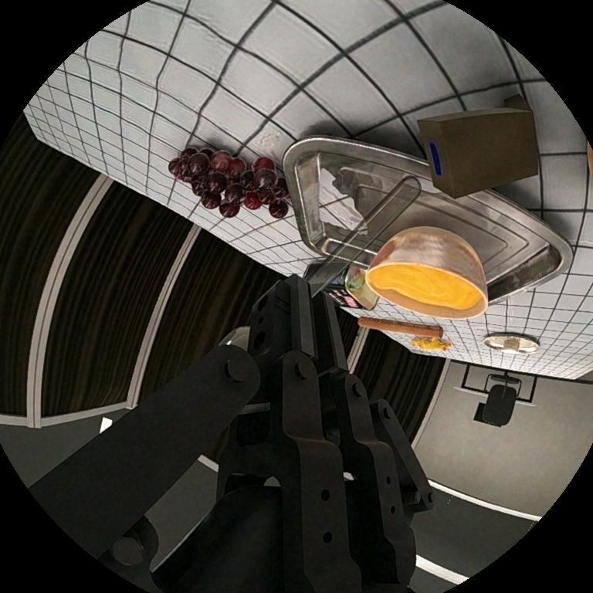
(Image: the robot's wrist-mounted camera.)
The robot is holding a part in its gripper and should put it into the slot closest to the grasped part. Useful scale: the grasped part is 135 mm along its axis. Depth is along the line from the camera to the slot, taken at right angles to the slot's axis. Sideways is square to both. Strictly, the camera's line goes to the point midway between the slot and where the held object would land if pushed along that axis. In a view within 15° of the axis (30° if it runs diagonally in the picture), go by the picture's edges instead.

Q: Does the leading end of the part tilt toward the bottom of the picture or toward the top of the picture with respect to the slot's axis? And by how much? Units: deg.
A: Up, 24°
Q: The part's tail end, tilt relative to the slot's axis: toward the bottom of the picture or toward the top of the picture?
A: Down
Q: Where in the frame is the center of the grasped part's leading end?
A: (418, 180)
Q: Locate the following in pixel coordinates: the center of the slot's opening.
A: (436, 159)
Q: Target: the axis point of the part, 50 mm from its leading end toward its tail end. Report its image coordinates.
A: (331, 268)
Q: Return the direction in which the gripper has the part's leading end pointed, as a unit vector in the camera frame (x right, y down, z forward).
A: [0.64, -0.65, -0.40]
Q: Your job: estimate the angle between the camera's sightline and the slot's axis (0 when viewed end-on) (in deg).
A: 62°
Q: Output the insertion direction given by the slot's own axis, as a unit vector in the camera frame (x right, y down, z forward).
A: [0.90, -0.33, -0.28]
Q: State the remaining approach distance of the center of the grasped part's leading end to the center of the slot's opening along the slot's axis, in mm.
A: 11 mm
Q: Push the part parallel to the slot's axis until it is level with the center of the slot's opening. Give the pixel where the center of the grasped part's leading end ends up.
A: (442, 173)
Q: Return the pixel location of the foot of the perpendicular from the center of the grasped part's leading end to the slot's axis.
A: (412, 166)
